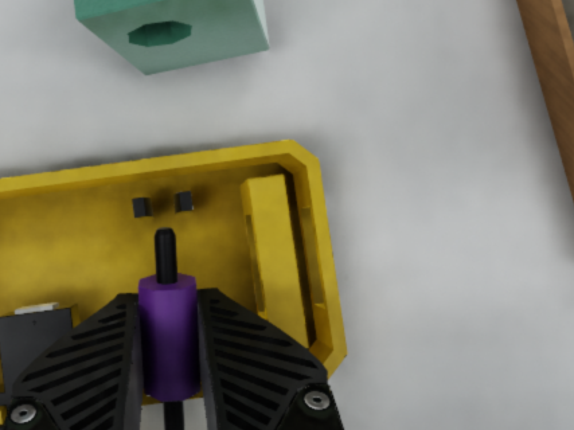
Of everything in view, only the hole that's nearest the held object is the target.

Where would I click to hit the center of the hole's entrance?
(159, 34)

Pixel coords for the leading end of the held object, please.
(164, 228)

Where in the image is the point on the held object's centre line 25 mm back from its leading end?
(168, 315)

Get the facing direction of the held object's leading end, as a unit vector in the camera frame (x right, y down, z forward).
[-0.05, -0.98, -0.19]

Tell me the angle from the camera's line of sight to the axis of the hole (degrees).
70

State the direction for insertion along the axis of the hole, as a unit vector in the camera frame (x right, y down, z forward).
[-0.13, -0.99, 0.05]

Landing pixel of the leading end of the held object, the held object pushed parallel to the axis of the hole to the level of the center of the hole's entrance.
(140, 36)

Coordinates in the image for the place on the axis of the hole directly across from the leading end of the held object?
(184, 225)

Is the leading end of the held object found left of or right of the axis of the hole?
Left

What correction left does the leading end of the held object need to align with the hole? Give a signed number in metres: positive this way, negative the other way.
-0.0054

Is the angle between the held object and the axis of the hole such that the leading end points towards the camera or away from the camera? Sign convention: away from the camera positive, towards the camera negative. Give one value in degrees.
-14

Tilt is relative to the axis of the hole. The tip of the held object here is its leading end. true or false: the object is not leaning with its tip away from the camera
true

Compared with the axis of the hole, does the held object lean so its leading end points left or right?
Right

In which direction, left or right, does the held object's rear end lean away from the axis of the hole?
Left

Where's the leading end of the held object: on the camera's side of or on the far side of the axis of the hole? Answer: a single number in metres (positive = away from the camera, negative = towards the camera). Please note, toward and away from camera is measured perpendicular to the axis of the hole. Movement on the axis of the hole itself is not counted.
-0.0005
